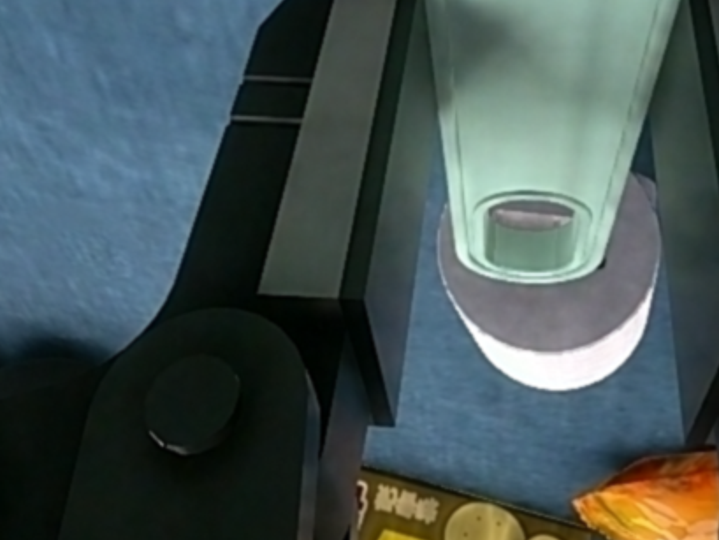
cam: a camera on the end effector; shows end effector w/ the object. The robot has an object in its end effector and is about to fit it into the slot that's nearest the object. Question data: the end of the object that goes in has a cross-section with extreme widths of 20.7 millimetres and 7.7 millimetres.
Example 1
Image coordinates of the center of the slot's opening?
[547, 238]
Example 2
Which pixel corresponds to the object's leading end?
[527, 260]
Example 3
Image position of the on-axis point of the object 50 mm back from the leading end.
[544, 73]
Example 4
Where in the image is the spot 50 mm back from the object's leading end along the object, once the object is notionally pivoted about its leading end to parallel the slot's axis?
[492, 123]
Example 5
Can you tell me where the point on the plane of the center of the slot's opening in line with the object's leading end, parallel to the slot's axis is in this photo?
[539, 307]
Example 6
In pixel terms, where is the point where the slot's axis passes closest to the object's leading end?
[537, 180]
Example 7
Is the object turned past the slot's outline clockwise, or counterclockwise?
counterclockwise
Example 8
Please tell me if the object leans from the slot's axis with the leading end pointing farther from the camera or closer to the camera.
closer
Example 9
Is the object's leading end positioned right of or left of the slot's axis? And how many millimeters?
left, 4 mm
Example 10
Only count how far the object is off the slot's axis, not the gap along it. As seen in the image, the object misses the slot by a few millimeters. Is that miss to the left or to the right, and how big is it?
To the left, 4 mm
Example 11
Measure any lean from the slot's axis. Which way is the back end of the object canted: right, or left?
It's canted right.
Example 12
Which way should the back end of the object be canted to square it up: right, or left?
It should be canted left.
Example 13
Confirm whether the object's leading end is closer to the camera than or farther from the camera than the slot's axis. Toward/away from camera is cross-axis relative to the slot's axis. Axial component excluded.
closer
